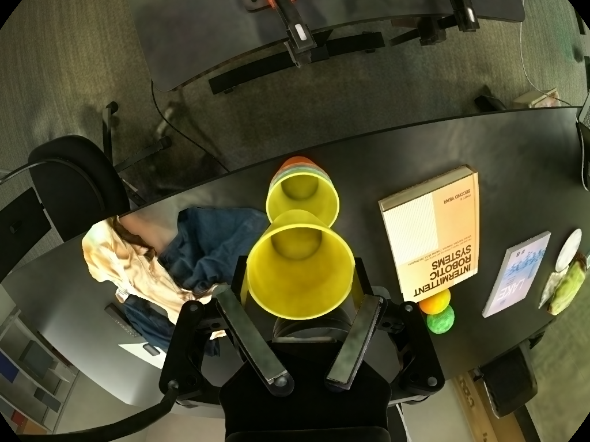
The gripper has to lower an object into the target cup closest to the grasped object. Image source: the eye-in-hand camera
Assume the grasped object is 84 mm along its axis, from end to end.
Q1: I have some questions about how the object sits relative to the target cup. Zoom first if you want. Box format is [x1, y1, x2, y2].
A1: [190, 120, 420, 350]
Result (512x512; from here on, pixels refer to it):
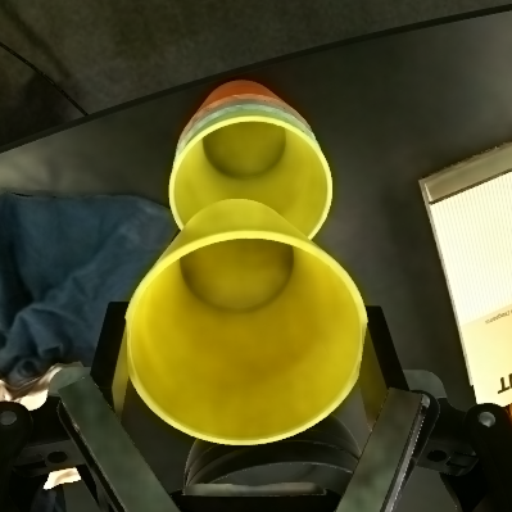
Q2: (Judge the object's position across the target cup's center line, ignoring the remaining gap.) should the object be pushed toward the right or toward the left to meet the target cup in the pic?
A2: toward the right
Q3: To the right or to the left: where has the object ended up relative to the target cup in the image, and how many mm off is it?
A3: To the left, 9.2 mm
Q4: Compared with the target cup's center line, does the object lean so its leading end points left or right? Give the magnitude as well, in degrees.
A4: 1 deg left
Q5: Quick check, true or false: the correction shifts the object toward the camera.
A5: True
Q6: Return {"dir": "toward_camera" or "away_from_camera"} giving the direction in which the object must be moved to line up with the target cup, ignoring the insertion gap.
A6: {"dir": "toward_camera"}
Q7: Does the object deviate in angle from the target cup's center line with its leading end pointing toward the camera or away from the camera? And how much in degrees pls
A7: 12 deg away
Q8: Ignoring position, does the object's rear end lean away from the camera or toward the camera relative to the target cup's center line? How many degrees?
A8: 12 deg toward
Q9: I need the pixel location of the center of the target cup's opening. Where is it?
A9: [251, 195]
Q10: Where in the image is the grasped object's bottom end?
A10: [236, 257]
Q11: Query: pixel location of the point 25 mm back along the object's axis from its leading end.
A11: [238, 278]
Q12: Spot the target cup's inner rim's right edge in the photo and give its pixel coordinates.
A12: [328, 189]
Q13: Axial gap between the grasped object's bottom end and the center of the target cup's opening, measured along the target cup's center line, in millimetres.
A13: 22.9 mm
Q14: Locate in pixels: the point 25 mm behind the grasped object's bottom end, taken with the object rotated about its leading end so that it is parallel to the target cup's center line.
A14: [238, 288]
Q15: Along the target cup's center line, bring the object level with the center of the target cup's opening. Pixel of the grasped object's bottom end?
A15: [235, 232]
